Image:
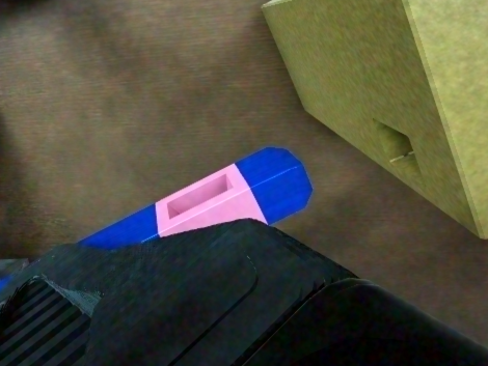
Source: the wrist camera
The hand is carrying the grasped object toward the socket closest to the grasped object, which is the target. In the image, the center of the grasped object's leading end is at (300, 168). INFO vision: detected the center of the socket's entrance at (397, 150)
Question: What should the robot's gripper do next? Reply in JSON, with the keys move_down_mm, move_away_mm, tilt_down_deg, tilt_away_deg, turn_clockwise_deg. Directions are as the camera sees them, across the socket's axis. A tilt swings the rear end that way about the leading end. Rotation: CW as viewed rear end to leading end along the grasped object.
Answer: {"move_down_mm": 4.5, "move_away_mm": 4.9, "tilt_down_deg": -4, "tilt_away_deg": 6, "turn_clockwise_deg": -7}

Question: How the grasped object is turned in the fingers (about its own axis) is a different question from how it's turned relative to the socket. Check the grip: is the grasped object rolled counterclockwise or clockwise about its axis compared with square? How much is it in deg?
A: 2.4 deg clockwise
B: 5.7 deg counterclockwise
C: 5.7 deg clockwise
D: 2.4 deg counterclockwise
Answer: C
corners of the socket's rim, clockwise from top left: (372, 117), (408, 136), (426, 187), (388, 162)
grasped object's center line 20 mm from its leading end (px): (226, 204)
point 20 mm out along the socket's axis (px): (317, 182)
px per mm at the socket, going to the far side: 1.6
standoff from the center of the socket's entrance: 22.6 mm
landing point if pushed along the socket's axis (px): (393, 130)
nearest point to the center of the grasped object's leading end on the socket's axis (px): (307, 186)
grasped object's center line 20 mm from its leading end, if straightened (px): (225, 199)
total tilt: 7.2 deg
